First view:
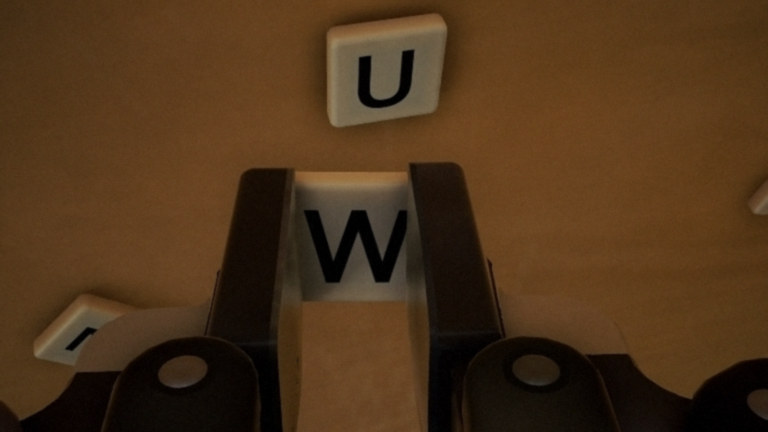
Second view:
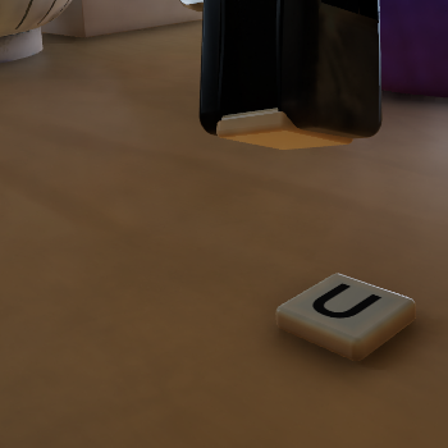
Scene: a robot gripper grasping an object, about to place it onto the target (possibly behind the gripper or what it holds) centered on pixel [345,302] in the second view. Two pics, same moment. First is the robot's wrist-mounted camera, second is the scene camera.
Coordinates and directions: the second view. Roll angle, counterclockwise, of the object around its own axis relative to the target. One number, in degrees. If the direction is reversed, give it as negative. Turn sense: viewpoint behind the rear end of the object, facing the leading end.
-2
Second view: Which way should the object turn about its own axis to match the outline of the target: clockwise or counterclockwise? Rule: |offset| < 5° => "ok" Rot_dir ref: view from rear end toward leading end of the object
ok
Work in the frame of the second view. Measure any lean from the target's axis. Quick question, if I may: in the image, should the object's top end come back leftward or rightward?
It should come back 4° leftward.
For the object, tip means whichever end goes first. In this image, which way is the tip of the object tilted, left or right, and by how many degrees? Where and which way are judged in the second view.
Left, 4 degrees
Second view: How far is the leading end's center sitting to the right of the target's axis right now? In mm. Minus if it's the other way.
-9.9
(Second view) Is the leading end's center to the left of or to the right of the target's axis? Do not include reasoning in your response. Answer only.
Left
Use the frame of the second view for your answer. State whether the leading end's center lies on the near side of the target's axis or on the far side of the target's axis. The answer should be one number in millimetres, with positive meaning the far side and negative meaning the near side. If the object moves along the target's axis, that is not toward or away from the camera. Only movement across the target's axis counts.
7.7
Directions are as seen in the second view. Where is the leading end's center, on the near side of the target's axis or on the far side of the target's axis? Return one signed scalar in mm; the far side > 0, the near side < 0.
7.7
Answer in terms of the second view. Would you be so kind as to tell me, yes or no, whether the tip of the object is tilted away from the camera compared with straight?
No
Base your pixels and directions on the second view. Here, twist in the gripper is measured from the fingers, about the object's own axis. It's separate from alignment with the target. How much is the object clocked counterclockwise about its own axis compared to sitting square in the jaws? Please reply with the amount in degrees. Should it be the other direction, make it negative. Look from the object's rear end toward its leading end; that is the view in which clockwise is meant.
-2
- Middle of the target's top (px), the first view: [388, 80]
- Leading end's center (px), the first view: [355, 230]
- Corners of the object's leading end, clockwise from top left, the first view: [284, 168], [426, 169], [419, 287], [288, 288]
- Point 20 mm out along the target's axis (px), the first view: [424, 169]
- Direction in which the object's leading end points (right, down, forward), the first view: [-0.05, -0.48, 0.88]
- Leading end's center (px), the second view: [284, 141]
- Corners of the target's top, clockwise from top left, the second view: [271, 307], [336, 269], [419, 298], [357, 343]
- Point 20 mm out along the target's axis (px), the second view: [342, 197]
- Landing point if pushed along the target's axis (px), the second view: [291, 283]
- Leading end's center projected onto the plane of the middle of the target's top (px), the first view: [311, 93]
